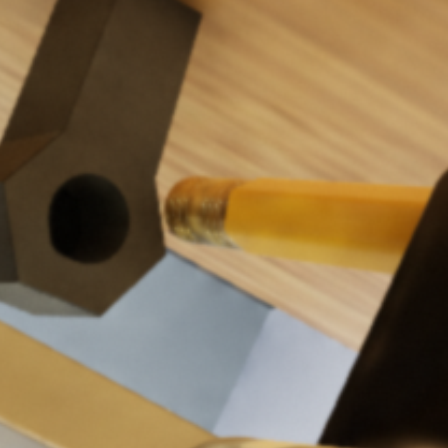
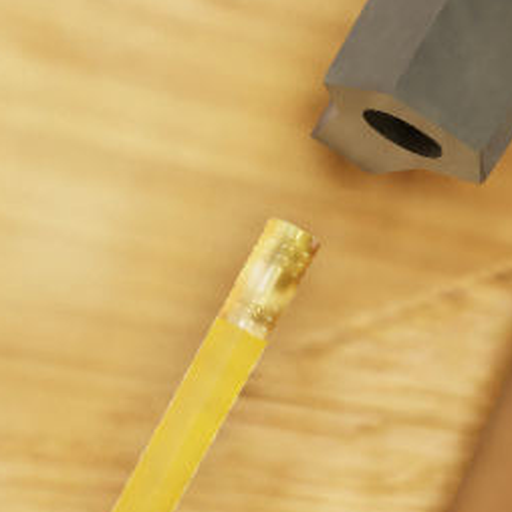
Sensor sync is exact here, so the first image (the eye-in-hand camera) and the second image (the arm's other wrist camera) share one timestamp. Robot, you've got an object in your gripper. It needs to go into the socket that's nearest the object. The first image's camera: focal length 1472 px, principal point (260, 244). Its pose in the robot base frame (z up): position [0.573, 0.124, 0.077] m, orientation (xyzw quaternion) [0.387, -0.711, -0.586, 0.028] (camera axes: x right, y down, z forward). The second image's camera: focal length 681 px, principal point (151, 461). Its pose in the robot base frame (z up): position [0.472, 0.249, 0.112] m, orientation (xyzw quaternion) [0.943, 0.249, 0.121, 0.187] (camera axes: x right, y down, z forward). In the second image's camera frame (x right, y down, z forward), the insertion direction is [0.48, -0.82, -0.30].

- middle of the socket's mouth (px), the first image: (88, 220)
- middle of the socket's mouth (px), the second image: (403, 134)
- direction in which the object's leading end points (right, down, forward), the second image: [0.47, -0.86, -0.20]
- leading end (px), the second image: (296, 232)
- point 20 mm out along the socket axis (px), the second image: (307, 290)

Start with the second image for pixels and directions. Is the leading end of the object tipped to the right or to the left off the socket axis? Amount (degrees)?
left, 2 degrees

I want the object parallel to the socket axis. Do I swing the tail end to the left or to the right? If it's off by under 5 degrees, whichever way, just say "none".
none
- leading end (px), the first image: (192, 210)
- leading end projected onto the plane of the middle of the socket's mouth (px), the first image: (126, 217)
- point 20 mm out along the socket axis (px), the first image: (177, 211)

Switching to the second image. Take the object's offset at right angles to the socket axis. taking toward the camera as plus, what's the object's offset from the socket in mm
-1.2 mm

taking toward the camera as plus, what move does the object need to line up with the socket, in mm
+1.2 mm
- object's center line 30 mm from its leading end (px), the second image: (181, 443)

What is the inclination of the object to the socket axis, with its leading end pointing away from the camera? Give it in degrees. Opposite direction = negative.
+6

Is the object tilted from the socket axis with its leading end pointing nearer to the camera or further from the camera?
further
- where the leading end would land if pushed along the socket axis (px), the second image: (366, 116)
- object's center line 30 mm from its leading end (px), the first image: (348, 226)
